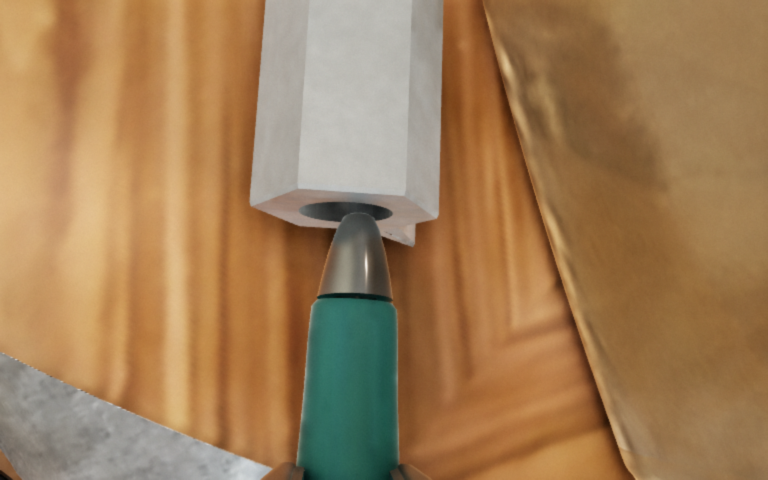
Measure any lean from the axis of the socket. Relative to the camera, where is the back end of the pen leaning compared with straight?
Toward the camera

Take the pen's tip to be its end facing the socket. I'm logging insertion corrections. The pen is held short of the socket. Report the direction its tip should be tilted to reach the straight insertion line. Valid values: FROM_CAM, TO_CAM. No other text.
TO_CAM

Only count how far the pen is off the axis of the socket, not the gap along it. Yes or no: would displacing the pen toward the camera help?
No

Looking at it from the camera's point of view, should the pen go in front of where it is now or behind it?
behind

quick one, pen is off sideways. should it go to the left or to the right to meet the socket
to the left

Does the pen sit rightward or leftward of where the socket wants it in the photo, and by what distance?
Rightward, 1.7 mm
